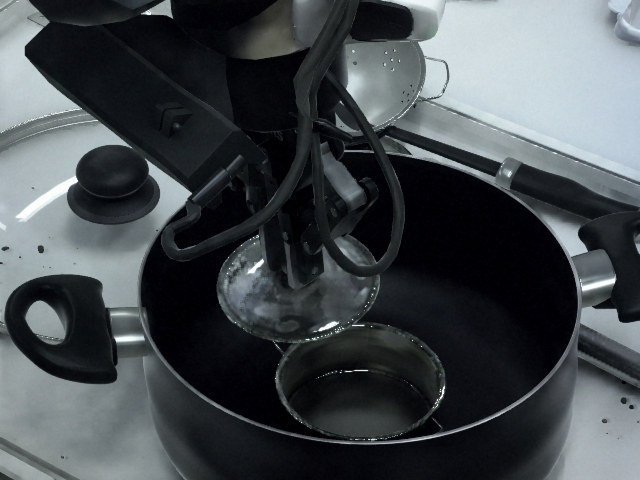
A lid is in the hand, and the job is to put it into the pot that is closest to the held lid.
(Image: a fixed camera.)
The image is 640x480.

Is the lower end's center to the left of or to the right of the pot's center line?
left
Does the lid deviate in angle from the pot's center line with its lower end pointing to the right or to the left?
right
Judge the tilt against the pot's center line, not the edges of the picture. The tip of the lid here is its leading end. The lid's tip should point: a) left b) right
a
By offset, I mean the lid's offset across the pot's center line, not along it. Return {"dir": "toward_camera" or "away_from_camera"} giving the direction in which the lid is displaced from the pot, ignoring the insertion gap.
{"dir": "toward_camera"}
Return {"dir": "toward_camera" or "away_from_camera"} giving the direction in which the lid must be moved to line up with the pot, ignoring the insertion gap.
{"dir": "away_from_camera"}
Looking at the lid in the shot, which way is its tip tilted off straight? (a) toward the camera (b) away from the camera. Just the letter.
b
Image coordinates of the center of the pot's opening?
[359, 285]
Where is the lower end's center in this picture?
[298, 283]
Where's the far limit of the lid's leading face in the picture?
[300, 227]
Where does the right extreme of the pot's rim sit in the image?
[577, 290]
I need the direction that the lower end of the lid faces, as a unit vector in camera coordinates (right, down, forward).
[0.06, 0.72, 0.69]
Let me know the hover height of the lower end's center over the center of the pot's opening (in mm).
5 mm
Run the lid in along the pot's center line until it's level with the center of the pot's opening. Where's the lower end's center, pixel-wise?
[298, 290]
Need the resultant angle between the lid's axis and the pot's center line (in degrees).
6 degrees
